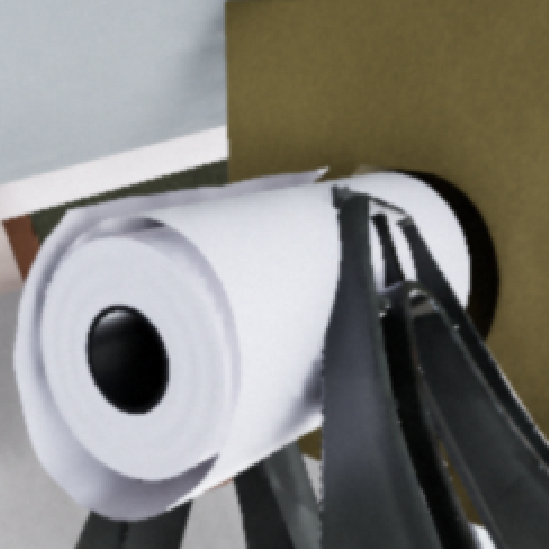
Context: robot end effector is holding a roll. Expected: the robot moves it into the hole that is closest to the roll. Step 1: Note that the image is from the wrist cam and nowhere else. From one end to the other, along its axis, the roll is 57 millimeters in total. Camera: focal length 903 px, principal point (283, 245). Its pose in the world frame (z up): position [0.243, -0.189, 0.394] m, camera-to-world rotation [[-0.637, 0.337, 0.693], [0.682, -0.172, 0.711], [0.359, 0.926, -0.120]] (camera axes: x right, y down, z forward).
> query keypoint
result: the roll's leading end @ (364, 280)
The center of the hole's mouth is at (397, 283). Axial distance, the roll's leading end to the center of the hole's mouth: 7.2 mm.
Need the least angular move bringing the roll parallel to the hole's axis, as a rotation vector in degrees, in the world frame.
[2, 0, 10]

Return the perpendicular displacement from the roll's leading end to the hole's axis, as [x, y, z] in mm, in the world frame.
[-0.2, 0.0, 2.1]

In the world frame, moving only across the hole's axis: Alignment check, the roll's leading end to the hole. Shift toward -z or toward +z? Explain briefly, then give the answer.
Move toward the bottom of the picture ≈ 2.1 mm, along [0.07, 0.00, 1.00]
Move further from the camera ≈ -0.3 mm, along [1.00, 0.00, -0.07]
z: 2.1 × 1.0 + -0.3 × -0.07 = 2.1 mm
So: +z

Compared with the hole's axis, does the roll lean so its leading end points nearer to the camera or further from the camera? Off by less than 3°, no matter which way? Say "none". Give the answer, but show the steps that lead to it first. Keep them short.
Leading end at (364, 280)
50 mm back along its center line: (156, 355)
If it were straight, that would be at (109, 363)
The difference has a component of 41.4 px nearer to the camera
At about 4.85 px/mm, that's 41.4 / 4.85 = 8.5 mm
Its rear end leans asin(8.5 / 50) = 10° that way, so its leading end points further from the camera
So: Further

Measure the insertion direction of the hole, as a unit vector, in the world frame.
[0.00, 1.00, 0.00]

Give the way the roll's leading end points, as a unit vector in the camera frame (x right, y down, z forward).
[0.55, -0.14, 0.82]

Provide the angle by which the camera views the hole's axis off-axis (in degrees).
39°

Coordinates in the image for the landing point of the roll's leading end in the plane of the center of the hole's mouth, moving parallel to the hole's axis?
(391, 272)

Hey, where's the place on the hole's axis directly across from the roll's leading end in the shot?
(370, 292)
